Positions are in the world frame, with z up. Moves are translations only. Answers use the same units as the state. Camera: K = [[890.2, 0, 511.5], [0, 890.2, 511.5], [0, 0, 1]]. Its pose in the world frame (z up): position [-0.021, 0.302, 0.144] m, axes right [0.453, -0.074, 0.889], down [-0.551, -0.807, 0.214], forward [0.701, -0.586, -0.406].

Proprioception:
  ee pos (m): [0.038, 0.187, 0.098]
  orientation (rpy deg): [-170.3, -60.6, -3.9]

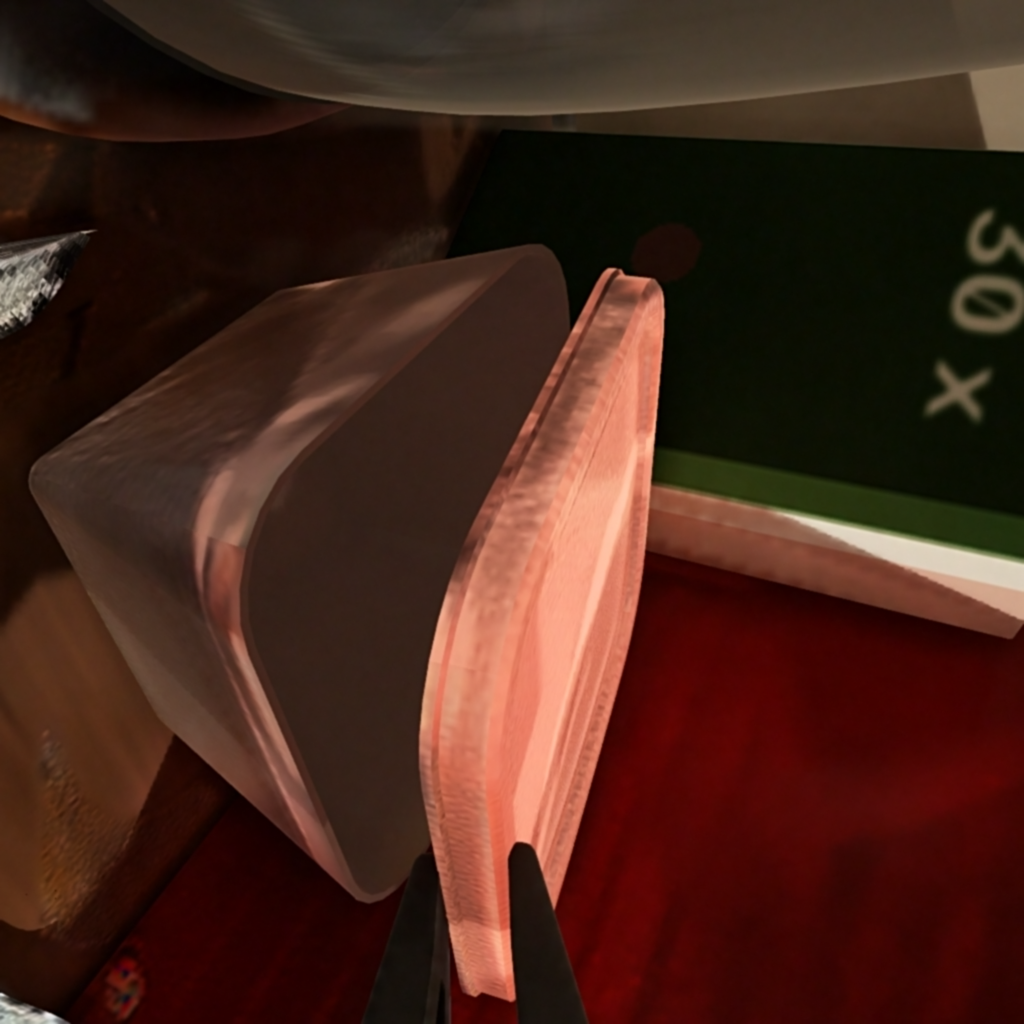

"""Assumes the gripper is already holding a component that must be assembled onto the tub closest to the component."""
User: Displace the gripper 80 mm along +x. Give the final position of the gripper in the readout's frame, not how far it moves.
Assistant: [0.118, 0.187, 0.098]
